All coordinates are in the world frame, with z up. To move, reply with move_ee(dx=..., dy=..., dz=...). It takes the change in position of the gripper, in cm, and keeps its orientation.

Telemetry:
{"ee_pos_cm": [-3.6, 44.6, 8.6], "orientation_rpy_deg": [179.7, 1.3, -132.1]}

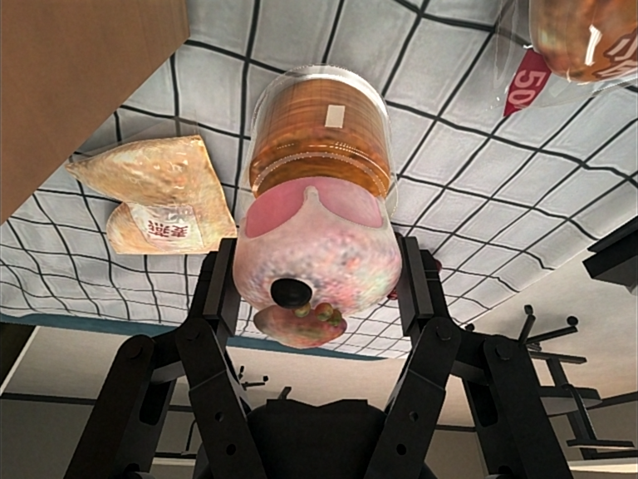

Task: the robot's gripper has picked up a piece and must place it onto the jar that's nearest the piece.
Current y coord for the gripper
44.6
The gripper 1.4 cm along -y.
move_ee(dx=0.0, dy=-1.4, dz=0.0)
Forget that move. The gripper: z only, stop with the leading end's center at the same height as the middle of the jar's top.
move_ee(dx=0.0, dy=0.0, dz=-1.4)
